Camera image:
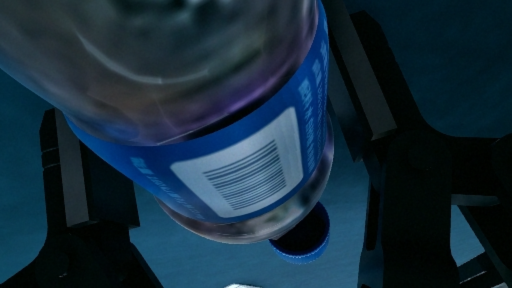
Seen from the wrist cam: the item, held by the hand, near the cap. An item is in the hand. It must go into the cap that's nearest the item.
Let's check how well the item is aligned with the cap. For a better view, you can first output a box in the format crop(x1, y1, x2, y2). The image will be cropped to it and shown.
crop(160, 28, 420, 288)
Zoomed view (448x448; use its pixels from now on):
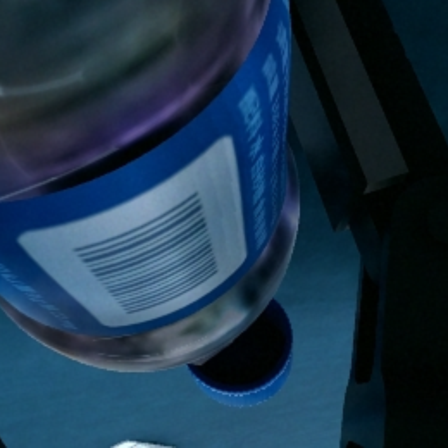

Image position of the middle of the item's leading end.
[190, 316]

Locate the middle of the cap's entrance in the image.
[235, 335]

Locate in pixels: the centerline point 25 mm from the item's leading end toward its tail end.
[171, 277]

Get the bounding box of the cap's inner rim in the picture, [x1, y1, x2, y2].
[186, 290, 285, 384]

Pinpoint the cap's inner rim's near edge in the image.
[252, 382]

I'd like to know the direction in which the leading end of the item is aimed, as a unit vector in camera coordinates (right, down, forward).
[0.20, 0.50, 0.84]

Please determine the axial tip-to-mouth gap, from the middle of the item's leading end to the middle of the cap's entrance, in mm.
17

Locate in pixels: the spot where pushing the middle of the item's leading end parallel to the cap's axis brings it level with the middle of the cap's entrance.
[199, 339]

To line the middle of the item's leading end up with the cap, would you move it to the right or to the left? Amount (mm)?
10 mm right

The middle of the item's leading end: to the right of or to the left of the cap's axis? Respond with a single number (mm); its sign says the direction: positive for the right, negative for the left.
-10

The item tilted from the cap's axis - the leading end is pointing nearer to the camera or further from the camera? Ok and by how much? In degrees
1° further

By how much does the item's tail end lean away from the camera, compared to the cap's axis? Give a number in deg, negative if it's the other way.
-1
